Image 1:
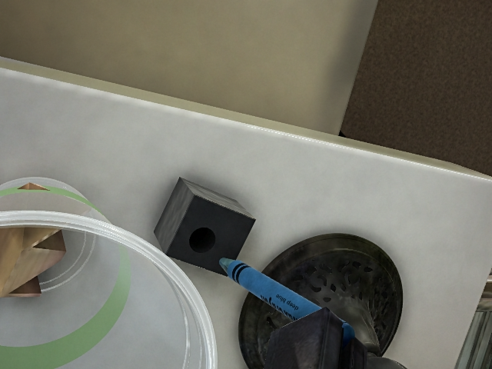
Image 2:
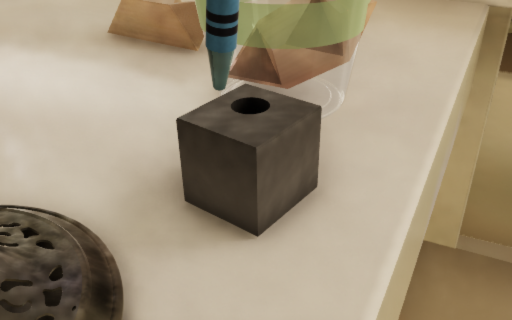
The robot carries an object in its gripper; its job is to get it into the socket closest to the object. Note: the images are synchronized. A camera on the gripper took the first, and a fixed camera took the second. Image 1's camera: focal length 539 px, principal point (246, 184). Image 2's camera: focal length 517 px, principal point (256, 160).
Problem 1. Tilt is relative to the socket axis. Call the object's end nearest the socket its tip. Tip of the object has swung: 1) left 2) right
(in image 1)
1
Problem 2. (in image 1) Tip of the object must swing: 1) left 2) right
2
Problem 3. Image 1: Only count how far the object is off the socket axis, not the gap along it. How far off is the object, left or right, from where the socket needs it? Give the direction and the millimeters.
6.2 mm right
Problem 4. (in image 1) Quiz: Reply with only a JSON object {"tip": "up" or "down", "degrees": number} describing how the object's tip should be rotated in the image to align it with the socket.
{"tip": "up", "degrees": 7.1}
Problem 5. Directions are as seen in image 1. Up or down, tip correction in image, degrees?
Up 7.1°
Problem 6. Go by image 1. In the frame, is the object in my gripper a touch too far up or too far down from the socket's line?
down
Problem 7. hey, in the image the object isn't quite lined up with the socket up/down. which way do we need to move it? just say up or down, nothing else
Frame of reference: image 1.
up
